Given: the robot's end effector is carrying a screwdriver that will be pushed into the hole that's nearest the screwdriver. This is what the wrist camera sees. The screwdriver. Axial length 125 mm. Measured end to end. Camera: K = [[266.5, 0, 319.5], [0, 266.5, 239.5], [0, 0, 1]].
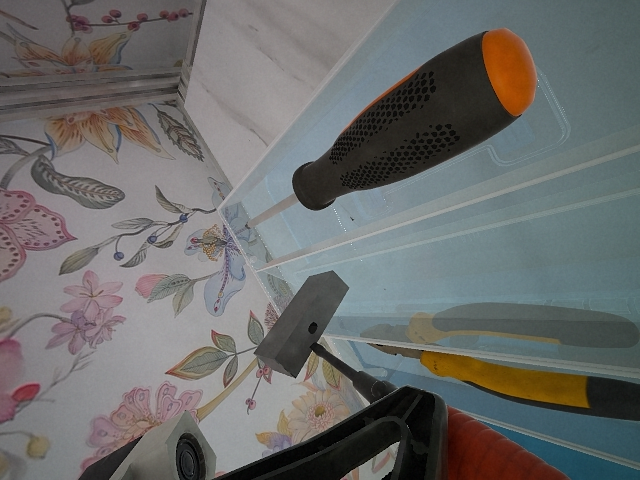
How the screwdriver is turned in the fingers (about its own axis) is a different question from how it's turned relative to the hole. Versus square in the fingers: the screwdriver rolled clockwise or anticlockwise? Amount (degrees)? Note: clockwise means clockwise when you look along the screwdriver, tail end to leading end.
Unclear from this view: probably between 5° anticlockwise and 34° anticlockwise. I'd look again from closer, or from another side.

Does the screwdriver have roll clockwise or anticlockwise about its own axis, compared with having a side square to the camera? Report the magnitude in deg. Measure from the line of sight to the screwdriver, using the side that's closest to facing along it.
Unclear from this view: probably between 35° clockwise and 6° clockwise. I'd look again from closer, or from another side.

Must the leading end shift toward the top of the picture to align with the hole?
Yes

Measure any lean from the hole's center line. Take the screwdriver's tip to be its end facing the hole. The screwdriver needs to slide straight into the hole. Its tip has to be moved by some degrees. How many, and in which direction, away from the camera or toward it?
6 degrees, toward the camera.

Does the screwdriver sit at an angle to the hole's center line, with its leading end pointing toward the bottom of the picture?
No

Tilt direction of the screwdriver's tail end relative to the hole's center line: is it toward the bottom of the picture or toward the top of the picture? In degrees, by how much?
Down, 12°

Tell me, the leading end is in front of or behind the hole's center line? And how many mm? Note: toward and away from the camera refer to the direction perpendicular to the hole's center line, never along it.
In front, 1 mm

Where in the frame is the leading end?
[312, 344]

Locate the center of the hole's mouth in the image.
[312, 328]

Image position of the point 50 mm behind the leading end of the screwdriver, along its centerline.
[361, 381]

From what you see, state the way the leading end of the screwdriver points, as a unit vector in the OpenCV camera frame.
[-0.43, 0.06, 0.90]

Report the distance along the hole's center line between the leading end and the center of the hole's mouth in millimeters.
2 mm

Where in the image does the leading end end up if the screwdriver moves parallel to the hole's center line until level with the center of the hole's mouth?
[310, 344]
